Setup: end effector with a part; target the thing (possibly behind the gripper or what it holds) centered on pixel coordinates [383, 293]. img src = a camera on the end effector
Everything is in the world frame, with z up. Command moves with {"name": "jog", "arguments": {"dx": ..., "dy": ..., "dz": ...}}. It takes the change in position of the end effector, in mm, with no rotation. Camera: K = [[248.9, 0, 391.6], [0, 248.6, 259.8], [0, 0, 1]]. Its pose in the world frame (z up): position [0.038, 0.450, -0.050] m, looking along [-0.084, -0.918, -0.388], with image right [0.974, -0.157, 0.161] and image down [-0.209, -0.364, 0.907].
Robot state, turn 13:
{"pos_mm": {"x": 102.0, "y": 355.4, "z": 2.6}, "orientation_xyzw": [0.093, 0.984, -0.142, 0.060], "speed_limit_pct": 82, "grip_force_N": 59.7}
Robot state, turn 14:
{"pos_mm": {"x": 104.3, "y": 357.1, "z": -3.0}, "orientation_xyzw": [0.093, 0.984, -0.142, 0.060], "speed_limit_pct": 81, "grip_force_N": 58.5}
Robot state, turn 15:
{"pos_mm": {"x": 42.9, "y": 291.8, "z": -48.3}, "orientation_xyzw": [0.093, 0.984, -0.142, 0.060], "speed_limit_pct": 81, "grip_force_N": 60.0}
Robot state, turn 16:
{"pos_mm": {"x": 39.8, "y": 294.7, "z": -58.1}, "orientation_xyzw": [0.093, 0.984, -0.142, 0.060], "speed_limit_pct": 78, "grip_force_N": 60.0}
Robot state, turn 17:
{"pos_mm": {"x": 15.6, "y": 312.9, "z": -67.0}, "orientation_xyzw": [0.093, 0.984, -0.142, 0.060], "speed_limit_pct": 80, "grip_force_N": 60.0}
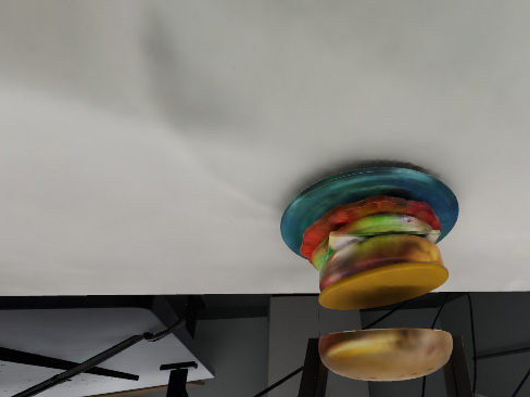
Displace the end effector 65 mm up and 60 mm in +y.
{"name": "jog", "arguments": {"dx": 0.0, "dy": 60.0, "dz": 65.0}}
